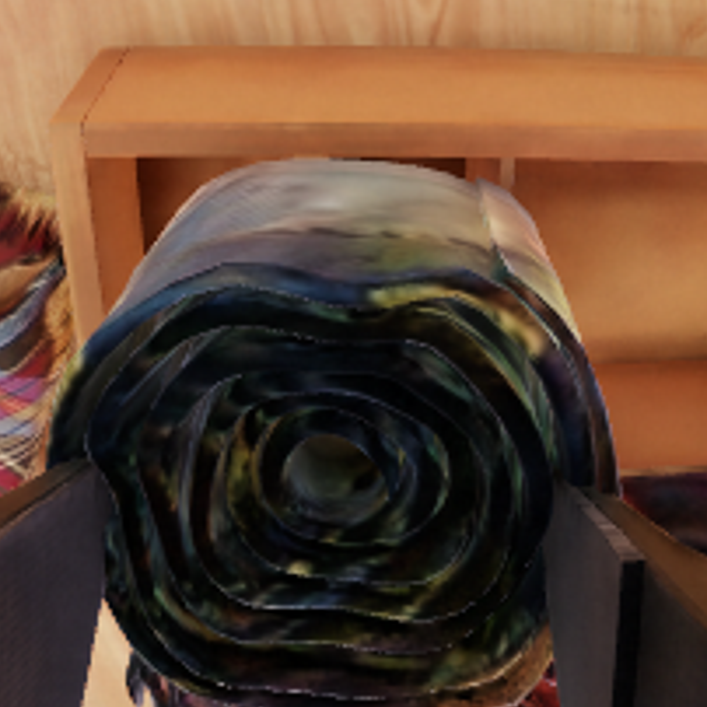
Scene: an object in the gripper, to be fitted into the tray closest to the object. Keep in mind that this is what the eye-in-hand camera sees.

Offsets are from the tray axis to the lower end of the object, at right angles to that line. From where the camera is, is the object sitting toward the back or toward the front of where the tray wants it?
front
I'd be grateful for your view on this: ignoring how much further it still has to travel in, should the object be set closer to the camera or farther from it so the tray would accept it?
farther
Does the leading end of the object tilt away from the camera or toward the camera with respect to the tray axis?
away
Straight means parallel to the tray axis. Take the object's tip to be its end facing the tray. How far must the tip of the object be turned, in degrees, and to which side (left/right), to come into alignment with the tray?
4 degrees, left
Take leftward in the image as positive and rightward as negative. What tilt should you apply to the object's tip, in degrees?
4°
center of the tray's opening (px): (294, 332)
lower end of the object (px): (352, 350)
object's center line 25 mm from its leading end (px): (345, 412)
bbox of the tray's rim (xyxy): [84, 154, 503, 475]
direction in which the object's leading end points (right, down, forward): [0.04, -0.33, 0.94]
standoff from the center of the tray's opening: 0.0103 m
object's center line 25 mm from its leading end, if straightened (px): (355, 431)
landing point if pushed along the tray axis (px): (352, 322)
